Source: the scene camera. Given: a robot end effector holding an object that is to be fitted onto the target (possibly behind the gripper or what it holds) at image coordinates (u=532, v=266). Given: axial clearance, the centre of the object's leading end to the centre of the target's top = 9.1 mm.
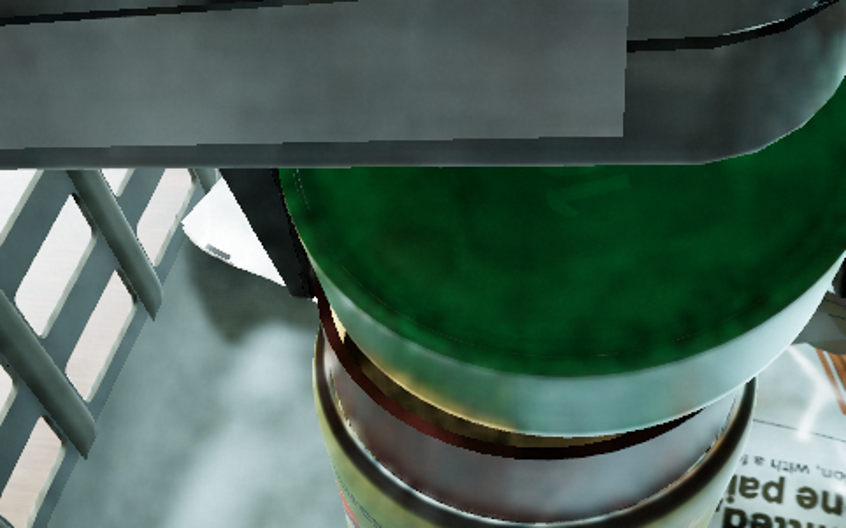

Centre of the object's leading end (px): [561, 195]
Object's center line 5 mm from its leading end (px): [562, 174]
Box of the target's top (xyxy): [316, 111, 769, 461]
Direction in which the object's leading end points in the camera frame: [0.23, 0.40, 0.89]
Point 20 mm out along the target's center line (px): [539, 162]
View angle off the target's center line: 38°
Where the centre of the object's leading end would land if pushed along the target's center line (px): [557, 241]
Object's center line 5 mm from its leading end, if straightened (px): [564, 169]

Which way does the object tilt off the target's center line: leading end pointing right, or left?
Right

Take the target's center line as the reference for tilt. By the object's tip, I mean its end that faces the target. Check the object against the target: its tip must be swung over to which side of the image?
Left

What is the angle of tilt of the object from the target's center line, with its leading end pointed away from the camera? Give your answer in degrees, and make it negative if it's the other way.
10

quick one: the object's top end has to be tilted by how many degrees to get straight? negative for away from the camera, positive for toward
-10°

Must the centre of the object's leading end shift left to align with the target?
Yes

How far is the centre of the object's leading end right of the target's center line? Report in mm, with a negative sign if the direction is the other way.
3.0

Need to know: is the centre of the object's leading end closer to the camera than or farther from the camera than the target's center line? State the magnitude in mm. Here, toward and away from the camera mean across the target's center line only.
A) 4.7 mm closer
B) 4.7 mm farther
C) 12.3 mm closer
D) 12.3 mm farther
B

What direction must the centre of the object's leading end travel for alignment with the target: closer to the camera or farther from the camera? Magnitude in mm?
Closer, 4.7 mm
